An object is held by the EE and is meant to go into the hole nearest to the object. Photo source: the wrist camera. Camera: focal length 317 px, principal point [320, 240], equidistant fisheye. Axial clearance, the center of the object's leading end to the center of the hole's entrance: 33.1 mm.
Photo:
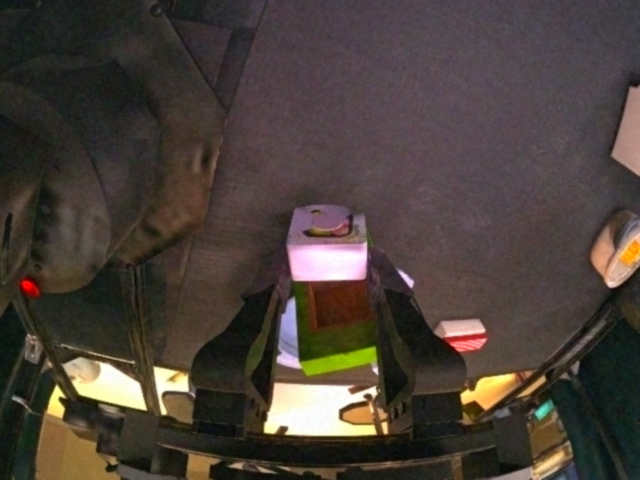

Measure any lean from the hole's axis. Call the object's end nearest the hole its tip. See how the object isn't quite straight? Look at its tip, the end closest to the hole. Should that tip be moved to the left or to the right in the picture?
Right

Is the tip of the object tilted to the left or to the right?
The tip is tilted to the left.

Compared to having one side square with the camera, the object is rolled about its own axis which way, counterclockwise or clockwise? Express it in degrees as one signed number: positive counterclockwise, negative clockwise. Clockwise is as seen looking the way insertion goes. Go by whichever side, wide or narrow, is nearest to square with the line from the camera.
-4.5

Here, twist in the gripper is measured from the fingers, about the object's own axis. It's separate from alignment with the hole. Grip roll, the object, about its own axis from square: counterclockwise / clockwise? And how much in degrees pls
Clockwise, 3.2°

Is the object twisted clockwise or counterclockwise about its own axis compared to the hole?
Clockwise

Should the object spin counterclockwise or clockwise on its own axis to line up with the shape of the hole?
Counterclockwise

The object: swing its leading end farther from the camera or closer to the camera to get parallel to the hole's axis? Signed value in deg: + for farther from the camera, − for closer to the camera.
3.0

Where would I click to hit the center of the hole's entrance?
[341, 295]

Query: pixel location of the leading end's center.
[330, 256]

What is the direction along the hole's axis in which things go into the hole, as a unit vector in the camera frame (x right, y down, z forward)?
[0.22, 0.76, 0.62]

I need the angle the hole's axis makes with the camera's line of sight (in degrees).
41.1°

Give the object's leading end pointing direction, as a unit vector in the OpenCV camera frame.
[0.07, 0.82, 0.57]

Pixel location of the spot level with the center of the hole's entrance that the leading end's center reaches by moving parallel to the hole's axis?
[340, 295]

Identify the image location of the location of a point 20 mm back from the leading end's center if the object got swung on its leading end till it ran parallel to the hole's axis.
[322, 227]
